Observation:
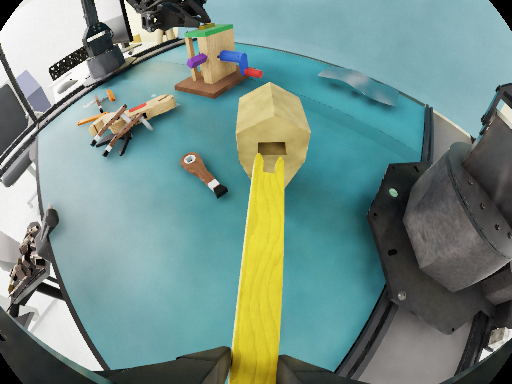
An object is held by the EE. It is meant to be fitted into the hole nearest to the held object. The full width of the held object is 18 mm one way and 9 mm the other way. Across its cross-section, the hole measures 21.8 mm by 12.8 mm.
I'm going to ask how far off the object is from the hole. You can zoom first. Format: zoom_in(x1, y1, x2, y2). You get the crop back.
zoom_in(160, 80, 340, 260)
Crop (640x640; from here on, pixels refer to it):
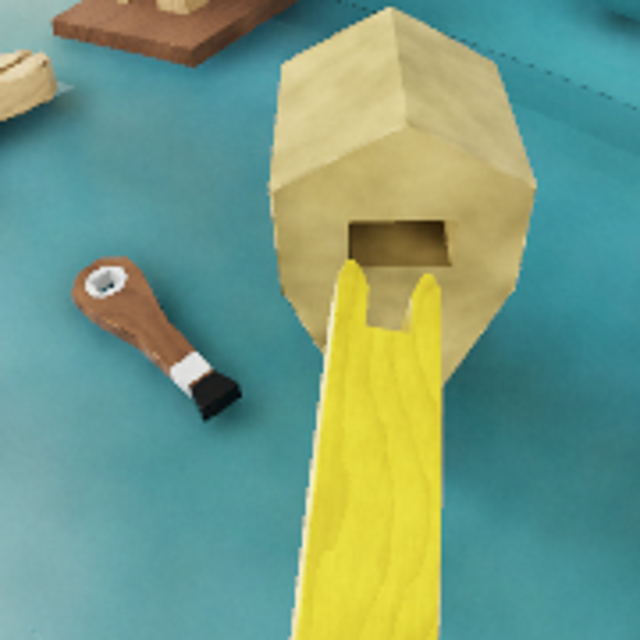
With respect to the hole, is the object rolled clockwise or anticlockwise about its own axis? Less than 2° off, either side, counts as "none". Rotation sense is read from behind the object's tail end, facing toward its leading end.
Clockwise
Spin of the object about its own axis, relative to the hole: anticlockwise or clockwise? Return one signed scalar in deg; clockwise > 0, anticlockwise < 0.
10
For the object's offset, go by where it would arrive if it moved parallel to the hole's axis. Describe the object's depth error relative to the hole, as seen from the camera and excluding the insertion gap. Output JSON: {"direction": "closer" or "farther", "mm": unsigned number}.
{"direction": "closer", "mm": 7.8}
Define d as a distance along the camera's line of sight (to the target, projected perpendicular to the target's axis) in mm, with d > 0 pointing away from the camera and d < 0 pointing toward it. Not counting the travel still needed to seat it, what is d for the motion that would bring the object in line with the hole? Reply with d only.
7.8
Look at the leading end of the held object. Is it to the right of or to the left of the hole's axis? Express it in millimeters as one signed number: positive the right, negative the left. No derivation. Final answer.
-3.5
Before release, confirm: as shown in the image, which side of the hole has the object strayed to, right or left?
Left
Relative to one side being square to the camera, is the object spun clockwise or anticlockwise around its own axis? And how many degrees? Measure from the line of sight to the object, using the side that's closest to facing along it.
Clockwise, 9°
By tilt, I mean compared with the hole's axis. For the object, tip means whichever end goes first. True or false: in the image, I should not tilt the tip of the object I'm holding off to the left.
False
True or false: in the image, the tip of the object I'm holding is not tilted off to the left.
True
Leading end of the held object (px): (386, 279)
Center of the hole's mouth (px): (402, 244)
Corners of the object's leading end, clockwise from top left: (345, 256), (435, 272), (425, 300), (338, 285)
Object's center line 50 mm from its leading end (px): (370, 529)
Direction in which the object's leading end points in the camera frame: [0.08, -0.80, 0.60]
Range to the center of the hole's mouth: 15.2 cm
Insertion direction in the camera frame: [-0.01, -0.82, 0.58]
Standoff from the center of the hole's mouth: 17.3 mm
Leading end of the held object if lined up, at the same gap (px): (407, 306)
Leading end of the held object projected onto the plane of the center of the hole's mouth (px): (382, 216)
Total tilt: 5°
